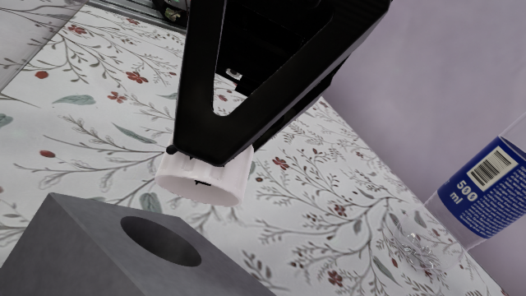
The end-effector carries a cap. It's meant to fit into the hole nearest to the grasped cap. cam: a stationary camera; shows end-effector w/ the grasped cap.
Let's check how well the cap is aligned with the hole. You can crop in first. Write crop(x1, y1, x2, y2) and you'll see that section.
crop(90, 96, 290, 296)
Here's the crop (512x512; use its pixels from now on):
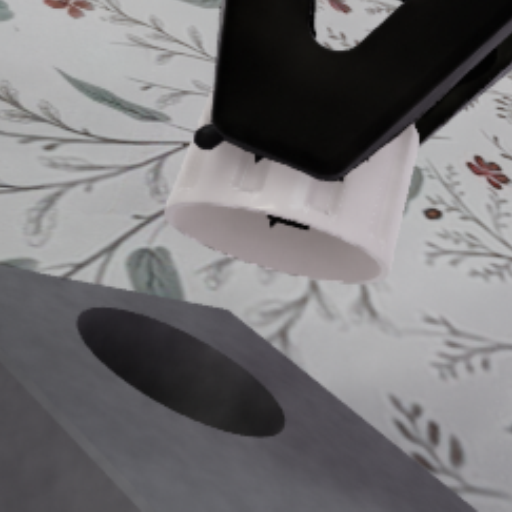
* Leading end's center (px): (277, 246)
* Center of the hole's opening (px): (185, 368)
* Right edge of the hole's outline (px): (285, 424)
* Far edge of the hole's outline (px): (202, 341)
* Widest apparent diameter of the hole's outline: 234 px
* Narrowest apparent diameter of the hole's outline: 75 px
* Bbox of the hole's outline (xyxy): [77, 307, 284, 437]
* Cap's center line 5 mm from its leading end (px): (289, 208)
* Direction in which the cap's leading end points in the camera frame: [-0.21, 0.89, -0.40]
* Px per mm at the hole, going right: 8.0
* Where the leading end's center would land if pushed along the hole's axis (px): (193, 385)
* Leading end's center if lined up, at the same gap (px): (266, 234)
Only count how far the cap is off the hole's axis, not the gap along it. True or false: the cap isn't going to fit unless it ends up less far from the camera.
False
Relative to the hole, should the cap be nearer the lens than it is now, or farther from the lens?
Farther
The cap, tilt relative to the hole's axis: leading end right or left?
Right
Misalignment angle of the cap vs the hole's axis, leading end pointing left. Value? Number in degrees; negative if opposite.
-14
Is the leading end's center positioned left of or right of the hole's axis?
Right
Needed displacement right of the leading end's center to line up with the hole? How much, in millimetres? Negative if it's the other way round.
-1.9
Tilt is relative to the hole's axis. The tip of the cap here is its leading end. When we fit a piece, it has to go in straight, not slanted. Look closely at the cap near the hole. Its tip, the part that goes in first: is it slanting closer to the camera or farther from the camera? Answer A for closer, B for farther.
A
